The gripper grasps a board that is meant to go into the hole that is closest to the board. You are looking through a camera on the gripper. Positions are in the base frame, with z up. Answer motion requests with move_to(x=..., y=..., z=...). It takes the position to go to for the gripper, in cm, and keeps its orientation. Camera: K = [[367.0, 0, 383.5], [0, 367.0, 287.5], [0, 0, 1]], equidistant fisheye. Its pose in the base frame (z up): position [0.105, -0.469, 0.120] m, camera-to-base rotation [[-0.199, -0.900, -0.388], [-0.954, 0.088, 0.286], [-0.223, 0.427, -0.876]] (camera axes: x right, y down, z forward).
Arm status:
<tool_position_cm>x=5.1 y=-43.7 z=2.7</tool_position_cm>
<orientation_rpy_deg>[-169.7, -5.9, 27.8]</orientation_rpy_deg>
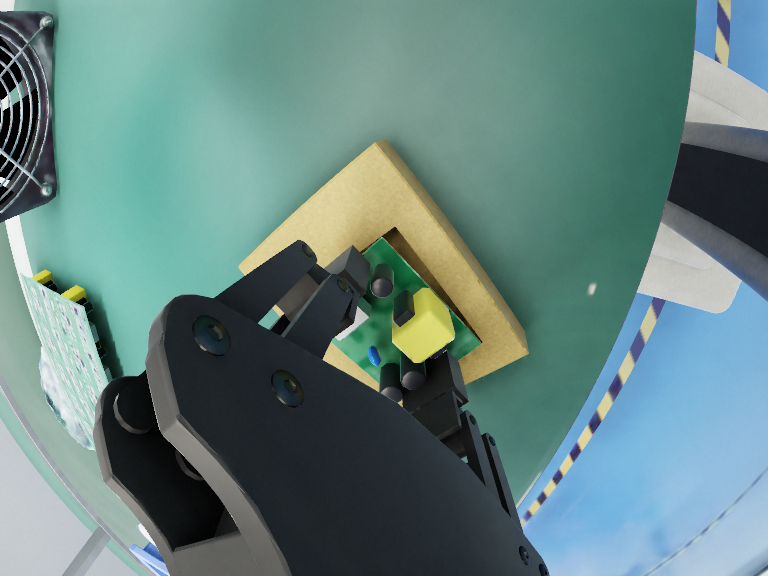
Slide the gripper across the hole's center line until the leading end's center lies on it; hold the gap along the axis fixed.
move_to(x=5.1, y=-43.7, z=2.7)

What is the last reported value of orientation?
[-169.7, -5.9, 27.8]

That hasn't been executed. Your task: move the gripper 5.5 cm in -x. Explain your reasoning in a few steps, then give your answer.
Now at x=5.1 y=-43.7 z=2.7
Move by x=-5.5 y=0.0 z=0.0
x: 5.1 - 5.5 = -0.4
y: -43.7 + 0.0 = -43.7
z: 2.7 + 0.0 = 2.7
Answer: move_to(x=-0.4, y=-43.7, z=2.7)
